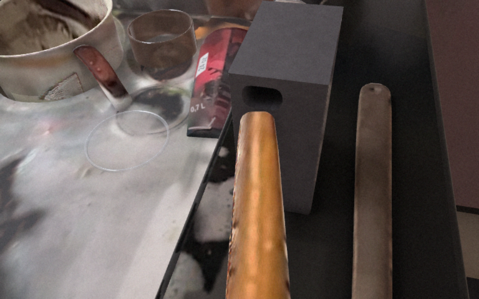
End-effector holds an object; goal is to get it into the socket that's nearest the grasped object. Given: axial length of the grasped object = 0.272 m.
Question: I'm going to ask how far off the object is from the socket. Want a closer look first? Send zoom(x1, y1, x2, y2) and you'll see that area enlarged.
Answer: zoom(140, 70, 340, 270)
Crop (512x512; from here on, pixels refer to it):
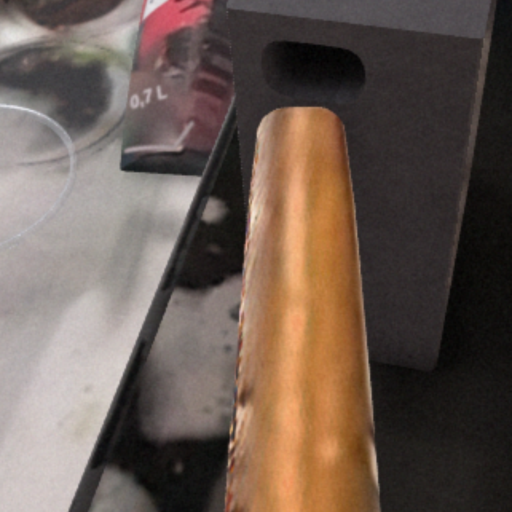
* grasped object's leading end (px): (301, 127)
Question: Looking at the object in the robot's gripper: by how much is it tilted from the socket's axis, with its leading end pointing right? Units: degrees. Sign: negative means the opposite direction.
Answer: -13.9
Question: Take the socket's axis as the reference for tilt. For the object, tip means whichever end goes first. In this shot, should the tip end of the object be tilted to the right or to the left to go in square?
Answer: It should be tilted to the right.
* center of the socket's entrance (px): (312, 73)
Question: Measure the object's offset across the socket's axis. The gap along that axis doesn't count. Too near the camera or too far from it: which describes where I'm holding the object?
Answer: Too near the camera.
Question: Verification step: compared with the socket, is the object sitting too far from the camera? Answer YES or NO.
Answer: NO
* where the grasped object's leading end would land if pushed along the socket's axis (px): (325, 57)
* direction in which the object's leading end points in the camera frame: [0.03, -0.77, 0.64]
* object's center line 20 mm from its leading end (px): (301, 254)
